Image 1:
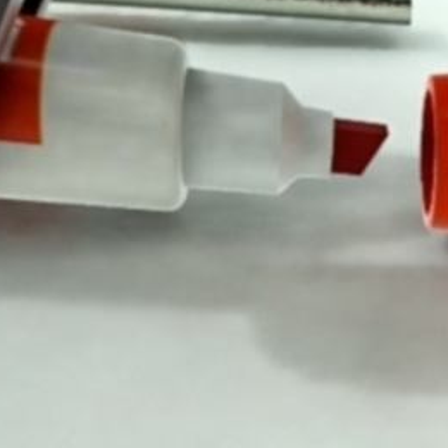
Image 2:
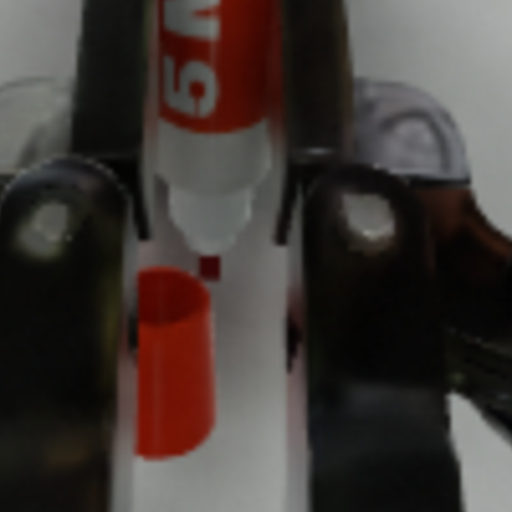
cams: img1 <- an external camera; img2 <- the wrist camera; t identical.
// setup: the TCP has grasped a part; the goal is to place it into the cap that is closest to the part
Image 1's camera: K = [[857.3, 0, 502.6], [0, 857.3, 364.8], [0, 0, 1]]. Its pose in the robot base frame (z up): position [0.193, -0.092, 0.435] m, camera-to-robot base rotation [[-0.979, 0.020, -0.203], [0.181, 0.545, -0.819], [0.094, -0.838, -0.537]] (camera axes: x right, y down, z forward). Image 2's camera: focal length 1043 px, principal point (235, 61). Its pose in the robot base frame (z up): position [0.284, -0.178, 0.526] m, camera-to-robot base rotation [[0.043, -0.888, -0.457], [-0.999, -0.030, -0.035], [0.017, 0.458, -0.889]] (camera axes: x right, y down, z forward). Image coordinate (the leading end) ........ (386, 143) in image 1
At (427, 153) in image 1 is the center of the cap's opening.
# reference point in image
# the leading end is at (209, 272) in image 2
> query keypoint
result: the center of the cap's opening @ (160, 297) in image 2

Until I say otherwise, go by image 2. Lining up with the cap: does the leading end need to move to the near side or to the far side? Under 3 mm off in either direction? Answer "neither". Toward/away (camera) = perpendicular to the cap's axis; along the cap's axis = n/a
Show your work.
Image 2: leading end at (209, 272), cap at (160, 297)
Image 1: leading end at (386, 143), cap at (427, 153)
Let g be the gap along the axis, d the offset away from image 2's camera, and s the offset to the right in image 2
s ≈ 7.1 mm
In image 2 it looks 3.5 mm out along the axis: 0.76 g + 0.64 d - 0.02 s = 3.5
In image 1 it looks -0.9 mm across the axis (down is positive): 0.95 d - 0.32 s = -0.9
Solving: g = 3.6 mm, d = 1.4 mm
Answer: neither
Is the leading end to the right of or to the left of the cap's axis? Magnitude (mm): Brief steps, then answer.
Leading end at (209, 272), cap at (160, 297)
Gap along the axis ≈ 3.5 mm
Pushed straight in, it lands at (208, 291)
Its miss has a component of 48.4 px right
Scale that way ≈ 6.82 px/mm
Offset = 48.4 / 6.82 = 7.1 mm
Answer: right, 7.1 mm
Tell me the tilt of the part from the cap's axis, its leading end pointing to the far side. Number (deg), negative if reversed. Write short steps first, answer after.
Leading end at (209, 272)
30 mm back along its center line: (212, 104)
If it were straight, that would be at (216, 93)
The difference has a component of 10.4 px to the near side
At about 3.73 px/mm, that's 10.4 / 3.73 = 2.8 mm
Its back end leans asin(2.8 / 30) = 5° that way, so its leading end points to the far side
Answer: 5
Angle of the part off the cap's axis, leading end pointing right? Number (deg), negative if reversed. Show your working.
Leading end at (209, 272)
30 mm back along its center line: (212, 104)
If it were straight, that would be at (216, 93)
The difference has a component of 4.0 px left
At about 7.59 px/mm, that's 4.0 / 7.59 = 0.5 mm
Its back end leans asin(0.5 / 30) = 1° that way, so its leading end points right
Answer: 1
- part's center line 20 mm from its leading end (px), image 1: (183, 118)
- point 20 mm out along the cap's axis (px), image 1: (213, 146)
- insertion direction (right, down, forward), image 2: [-0.04, 0.89, 0.46]
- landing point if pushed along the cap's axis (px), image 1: (419, 144)
